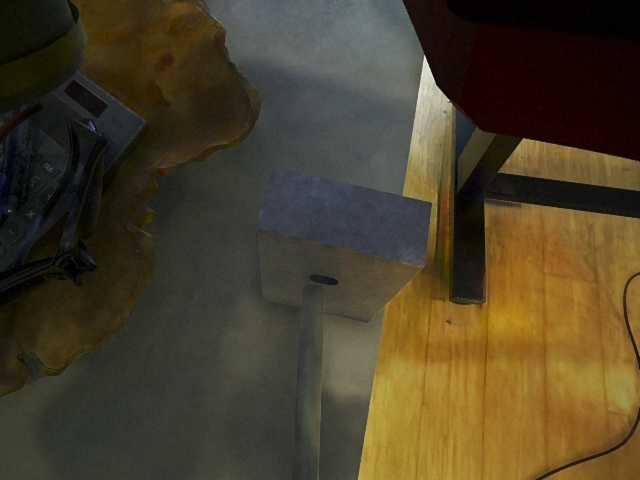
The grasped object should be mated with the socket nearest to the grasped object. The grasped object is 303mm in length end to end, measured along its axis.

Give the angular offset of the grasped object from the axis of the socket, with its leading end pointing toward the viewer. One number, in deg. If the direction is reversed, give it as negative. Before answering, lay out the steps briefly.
If it were straight, the grasped object would be seen about 74° from end-on
It's seen about 59° from end-on
Its rear end leans 74 - 59 = 15° toward the viewer, so its leading end points away from the viewer
=> -15
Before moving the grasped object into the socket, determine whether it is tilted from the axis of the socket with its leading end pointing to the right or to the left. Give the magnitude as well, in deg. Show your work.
Leading end at [313, 289]
50 mm back along its center line: [308, 397]
If it were straight, that would be at [289, 400]
The difference has a component of 17.7 px to the right
At about 2.44 px/mm, that's 17.7 / 2.44 = 7.3 mm
Its rear end leans asin(7.3 / 50) = 8° that way, so its leading end points to the left
=> Left, 8°
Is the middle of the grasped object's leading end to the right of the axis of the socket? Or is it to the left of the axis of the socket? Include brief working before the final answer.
Leading end at [313, 289], socket at [323, 280]
Gap along the axis ≈ 5.3 mm
Pushed straight in, it lands at [316, 278]
Its miss has a component of 8.1 px to the left
Scale that way ≈ 2.12 px/mm
Offset = 8.1 / 2.12 = 3.8 mm
=> Left
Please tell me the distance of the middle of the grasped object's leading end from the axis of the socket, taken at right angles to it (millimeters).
3.8 mm
